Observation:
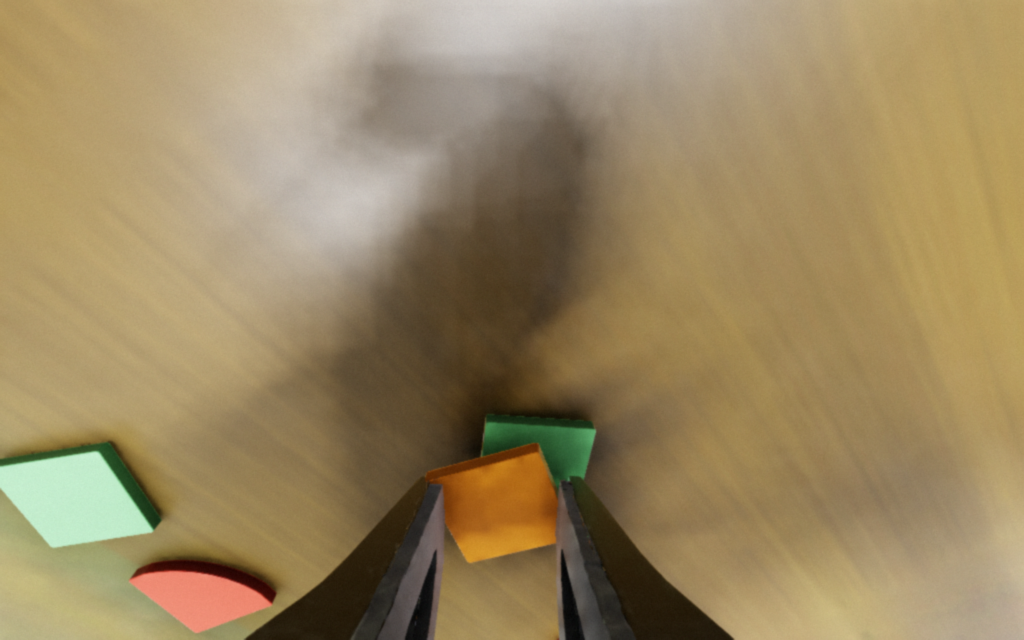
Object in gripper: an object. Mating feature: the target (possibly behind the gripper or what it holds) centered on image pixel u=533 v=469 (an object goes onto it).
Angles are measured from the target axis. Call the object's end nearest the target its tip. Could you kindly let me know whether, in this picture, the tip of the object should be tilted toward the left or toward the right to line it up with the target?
The tip should be tilted toward the left.

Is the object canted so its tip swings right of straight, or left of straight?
Right

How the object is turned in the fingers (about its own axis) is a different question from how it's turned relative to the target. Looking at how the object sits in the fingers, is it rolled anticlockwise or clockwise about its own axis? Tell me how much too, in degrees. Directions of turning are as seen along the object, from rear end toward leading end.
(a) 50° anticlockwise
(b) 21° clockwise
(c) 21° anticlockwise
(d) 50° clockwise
c

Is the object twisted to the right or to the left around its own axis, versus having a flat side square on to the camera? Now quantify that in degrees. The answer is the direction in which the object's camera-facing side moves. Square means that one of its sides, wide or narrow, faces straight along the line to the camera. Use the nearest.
Left, 23°

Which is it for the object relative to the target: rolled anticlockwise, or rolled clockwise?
Anticlockwise

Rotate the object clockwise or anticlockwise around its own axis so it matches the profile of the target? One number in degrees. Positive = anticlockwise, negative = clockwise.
-27

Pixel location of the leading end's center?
[501, 499]

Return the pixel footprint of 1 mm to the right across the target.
4.3

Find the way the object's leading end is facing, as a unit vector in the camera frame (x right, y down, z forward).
[0.02, -0.41, 0.91]

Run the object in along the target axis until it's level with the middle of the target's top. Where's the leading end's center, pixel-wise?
[500, 472]

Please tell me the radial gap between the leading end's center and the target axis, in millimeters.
7.8 mm

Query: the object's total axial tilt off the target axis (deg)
5°
